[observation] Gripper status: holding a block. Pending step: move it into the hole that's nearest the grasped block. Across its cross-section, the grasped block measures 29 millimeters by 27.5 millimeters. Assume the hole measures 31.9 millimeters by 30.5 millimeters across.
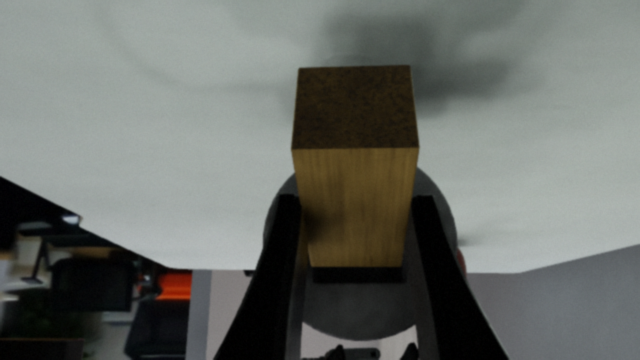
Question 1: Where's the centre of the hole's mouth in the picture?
(358, 238)

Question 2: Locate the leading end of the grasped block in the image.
(355, 229)

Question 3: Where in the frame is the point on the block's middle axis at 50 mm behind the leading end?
(354, 127)

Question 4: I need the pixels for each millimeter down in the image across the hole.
2.9

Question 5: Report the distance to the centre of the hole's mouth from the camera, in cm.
17.4 cm

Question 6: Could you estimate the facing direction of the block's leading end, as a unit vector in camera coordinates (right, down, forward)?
[0.06, 0.59, 0.80]

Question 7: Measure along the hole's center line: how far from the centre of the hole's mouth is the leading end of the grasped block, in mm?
Hard to tell from nearly end-on: probably 0 to 19 mm. A side view would settle it.

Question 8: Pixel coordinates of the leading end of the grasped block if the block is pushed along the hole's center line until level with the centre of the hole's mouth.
(355, 233)

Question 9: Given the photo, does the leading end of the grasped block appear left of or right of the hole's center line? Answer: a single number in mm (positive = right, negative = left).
-1

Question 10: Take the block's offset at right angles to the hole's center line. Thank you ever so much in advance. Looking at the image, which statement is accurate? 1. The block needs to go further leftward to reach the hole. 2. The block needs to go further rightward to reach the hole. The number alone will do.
2

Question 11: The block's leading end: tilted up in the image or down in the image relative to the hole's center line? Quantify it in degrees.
Down, 20°

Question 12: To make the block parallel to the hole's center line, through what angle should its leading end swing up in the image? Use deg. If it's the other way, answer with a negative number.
20

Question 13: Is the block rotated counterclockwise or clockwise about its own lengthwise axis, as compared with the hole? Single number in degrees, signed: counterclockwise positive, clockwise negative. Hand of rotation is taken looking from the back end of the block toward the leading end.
0

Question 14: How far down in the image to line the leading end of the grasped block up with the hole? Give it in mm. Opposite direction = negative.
2

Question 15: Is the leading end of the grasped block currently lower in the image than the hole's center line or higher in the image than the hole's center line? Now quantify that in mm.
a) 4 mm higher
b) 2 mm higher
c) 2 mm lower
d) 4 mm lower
b
